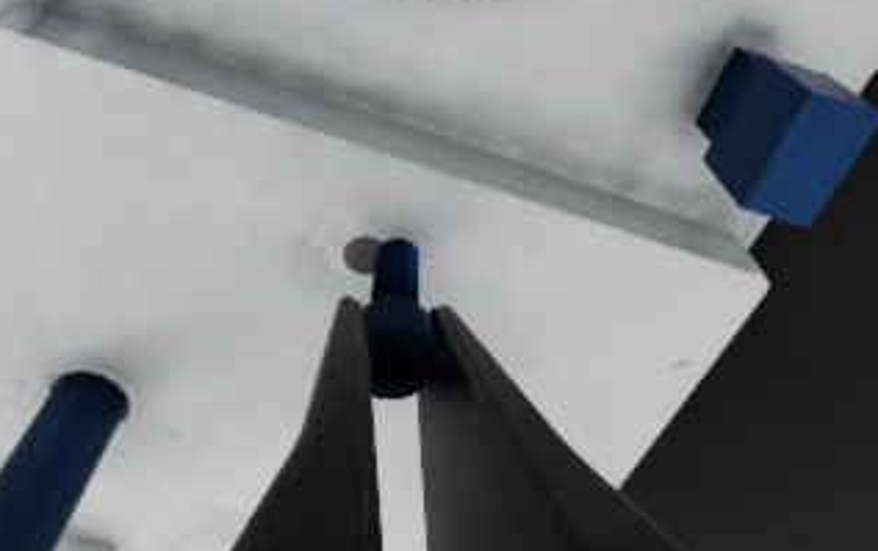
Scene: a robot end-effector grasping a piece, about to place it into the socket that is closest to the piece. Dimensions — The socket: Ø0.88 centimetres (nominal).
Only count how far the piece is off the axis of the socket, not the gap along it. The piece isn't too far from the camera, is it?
No, it isn't.
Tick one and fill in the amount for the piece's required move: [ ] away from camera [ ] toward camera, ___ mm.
Away from camera, 2.3 mm
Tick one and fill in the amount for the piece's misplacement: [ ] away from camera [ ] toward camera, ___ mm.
Toward camera, 2.3 mm
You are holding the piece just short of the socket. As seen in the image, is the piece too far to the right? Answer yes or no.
Yes
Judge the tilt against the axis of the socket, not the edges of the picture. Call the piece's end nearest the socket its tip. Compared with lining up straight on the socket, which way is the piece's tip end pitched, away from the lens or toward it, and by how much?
Away from the lens, 5°
